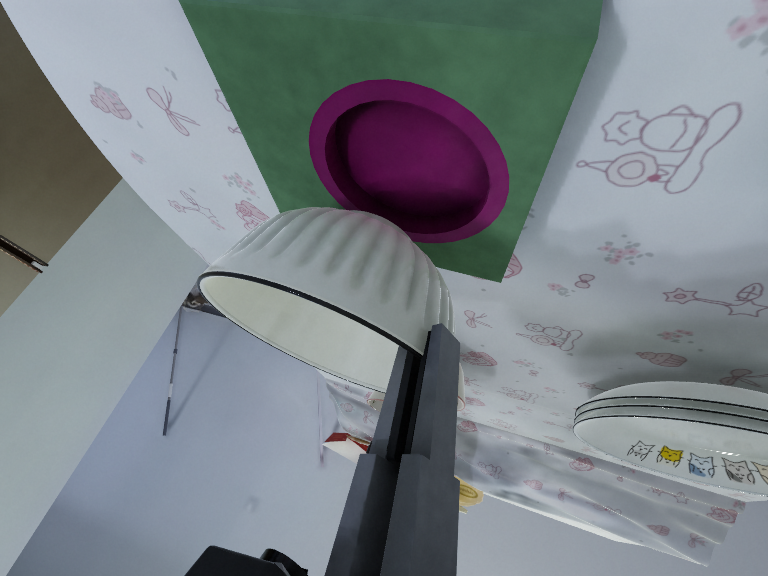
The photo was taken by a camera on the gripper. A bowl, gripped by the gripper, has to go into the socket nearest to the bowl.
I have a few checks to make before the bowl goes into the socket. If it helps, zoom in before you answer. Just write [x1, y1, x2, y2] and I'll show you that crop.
[230, 40, 660, 470]
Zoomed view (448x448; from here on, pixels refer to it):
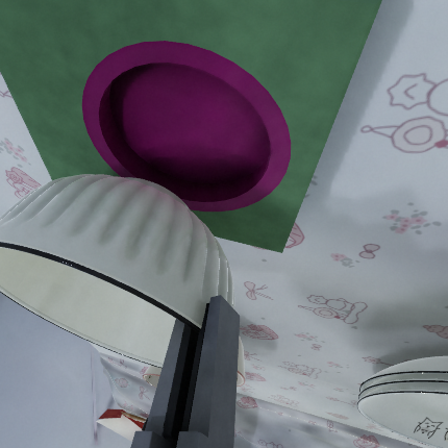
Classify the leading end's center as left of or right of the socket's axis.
left
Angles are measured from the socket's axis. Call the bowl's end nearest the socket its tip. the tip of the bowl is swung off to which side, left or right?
right
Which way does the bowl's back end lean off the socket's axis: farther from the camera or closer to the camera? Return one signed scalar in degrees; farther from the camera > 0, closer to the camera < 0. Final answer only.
2.6
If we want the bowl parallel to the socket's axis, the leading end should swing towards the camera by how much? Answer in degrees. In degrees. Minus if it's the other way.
-2.6
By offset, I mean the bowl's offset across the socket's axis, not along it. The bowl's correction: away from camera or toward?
Toward the camera.
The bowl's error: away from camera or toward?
Away from the camera.
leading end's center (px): (150, 208)
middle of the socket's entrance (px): (180, 144)
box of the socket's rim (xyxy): [99, 62, 270, 201]
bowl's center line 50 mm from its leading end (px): (108, 296)
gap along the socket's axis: 16.5 mm
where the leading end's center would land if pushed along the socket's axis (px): (160, 184)
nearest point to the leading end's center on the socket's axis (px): (169, 172)
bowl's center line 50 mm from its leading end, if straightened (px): (112, 296)
